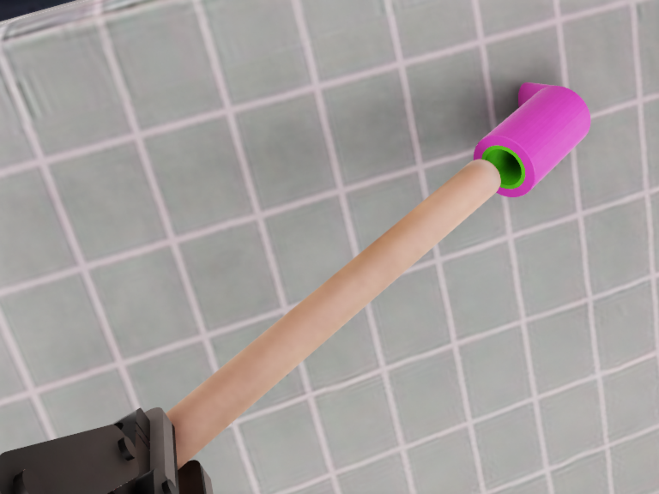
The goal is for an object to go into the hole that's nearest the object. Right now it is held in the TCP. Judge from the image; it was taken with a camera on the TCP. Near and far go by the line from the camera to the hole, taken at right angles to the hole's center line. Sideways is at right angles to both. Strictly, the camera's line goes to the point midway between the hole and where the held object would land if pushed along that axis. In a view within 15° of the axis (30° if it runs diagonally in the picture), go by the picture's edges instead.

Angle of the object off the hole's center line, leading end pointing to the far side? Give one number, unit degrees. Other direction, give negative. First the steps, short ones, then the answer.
Leading end at (488, 172)
50 mm back along its center line: (403, 245)
If it were straight, that would be at (411, 241)
The difference has a component of 8.9 px to the far side
At about 1.66 px/mm, that's 8.9 / 1.66 = 5.4 mm
Its back end leans asin(5.4 / 50) = 6° that way, so its leading end points to the near side
So: -6
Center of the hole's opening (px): (503, 167)
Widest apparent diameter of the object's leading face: 34 px
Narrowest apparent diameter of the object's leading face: 22 px
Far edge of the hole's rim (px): (491, 177)
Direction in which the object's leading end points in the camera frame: [0.71, -0.57, 0.42]
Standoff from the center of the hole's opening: 7.1 mm
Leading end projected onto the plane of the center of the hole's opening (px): (498, 163)
